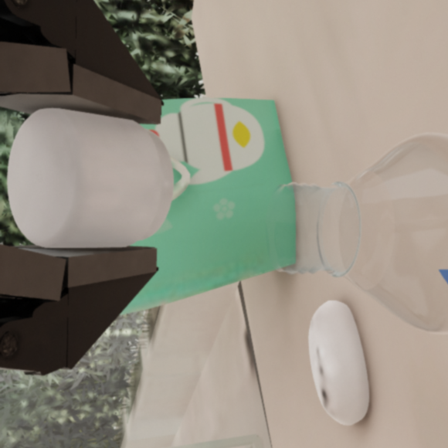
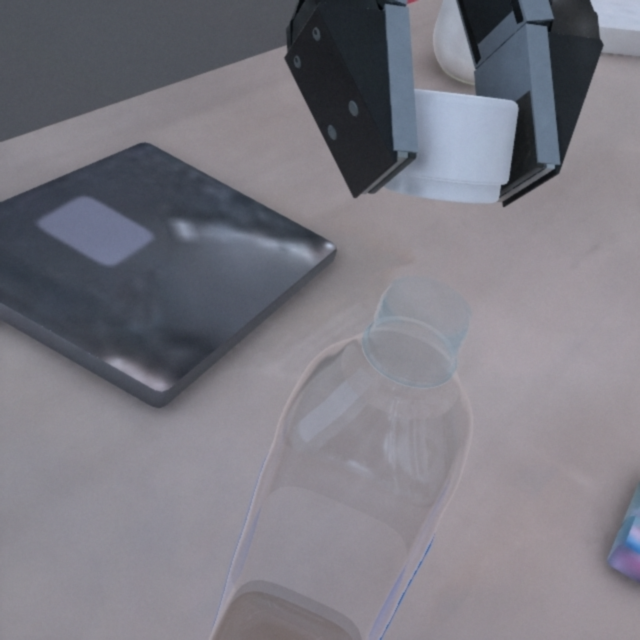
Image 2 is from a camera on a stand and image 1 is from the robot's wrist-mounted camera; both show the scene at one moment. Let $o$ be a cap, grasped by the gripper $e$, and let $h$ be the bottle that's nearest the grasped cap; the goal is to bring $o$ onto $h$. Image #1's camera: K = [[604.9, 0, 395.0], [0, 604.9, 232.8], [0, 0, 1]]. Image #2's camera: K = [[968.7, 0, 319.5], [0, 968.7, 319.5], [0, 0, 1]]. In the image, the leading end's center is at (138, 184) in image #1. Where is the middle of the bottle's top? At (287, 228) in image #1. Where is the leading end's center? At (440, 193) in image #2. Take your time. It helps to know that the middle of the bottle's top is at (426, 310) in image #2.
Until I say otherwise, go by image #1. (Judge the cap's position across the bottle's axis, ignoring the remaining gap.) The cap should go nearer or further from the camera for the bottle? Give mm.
Nearer, 1.2 mm.

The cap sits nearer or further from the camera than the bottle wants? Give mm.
Further, 1.2 mm.

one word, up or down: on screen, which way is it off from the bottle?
up

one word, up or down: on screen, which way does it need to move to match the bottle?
down

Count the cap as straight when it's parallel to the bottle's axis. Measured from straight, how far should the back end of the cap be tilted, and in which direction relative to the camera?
27°, away from the camera

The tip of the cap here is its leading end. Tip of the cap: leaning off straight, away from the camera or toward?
Away
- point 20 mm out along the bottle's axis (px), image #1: (217, 226)
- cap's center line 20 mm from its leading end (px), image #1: (60, 178)
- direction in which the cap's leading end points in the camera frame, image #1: [0.54, 0.00, 0.84]
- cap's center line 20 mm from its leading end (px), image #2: (451, 112)
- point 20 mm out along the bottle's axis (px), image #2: (449, 255)
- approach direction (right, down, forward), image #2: [-0.24, 0.73, 0.64]
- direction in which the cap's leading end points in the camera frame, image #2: [-0.11, 0.96, 0.25]
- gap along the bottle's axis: 40.3 mm
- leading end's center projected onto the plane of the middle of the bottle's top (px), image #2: (394, 311)
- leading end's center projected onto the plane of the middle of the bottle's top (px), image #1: (287, 192)
